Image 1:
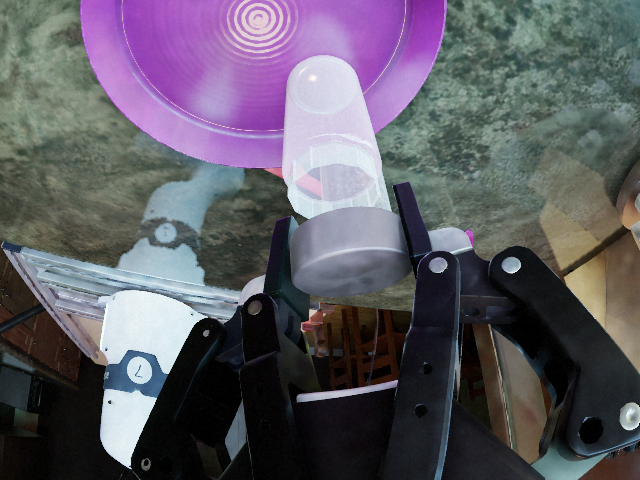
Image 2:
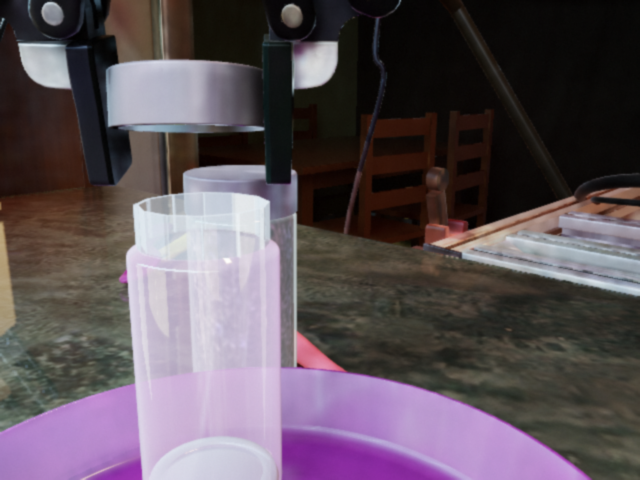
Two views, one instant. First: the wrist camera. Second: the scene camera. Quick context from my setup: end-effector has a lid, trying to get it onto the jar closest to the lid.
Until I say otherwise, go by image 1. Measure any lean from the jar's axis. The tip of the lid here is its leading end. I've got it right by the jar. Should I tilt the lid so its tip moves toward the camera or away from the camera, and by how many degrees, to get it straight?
Tip away from the camera, 6.3°

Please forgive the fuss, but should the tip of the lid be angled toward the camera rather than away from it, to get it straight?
No

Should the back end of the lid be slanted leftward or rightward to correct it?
It should be slanted leftward.

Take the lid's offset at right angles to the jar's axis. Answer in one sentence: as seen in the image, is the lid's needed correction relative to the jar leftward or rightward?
Its needed correction is leftward.

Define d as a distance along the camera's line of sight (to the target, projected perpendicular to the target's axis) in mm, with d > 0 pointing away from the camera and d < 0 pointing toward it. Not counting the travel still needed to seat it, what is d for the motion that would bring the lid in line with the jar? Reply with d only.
-2

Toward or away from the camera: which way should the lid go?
Toward the camera

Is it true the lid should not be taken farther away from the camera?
Yes
